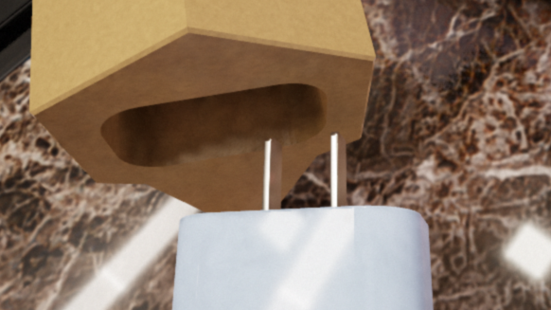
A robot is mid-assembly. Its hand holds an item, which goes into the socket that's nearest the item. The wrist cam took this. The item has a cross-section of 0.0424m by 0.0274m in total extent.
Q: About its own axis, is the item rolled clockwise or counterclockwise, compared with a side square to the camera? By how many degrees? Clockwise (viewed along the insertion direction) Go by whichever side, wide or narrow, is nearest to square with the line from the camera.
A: counterclockwise, 18°
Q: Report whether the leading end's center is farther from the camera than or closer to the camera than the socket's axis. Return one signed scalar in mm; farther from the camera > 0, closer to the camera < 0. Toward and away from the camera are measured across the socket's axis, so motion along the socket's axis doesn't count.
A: -5.1
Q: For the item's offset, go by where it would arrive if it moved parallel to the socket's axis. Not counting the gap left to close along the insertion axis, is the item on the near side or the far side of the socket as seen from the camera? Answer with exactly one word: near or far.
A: near
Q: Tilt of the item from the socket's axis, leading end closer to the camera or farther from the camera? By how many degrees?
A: closer, 6°
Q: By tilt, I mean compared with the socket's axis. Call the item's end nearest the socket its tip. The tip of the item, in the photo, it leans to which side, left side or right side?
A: right
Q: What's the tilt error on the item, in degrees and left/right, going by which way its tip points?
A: 11° right
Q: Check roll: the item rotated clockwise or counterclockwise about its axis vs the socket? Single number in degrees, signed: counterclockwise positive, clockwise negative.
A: +17
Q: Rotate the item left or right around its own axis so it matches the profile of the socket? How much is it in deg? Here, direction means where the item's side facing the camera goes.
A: right, 17°
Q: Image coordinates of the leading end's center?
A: (305, 137)
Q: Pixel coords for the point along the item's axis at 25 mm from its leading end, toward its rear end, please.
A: (303, 275)
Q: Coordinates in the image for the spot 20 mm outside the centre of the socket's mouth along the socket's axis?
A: (231, 226)
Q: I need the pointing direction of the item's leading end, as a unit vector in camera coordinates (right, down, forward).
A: [0.02, -0.94, 0.35]
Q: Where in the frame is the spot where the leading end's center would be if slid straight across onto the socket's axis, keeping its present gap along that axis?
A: (223, 161)
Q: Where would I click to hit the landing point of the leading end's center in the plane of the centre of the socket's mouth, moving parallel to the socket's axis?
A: (298, 104)
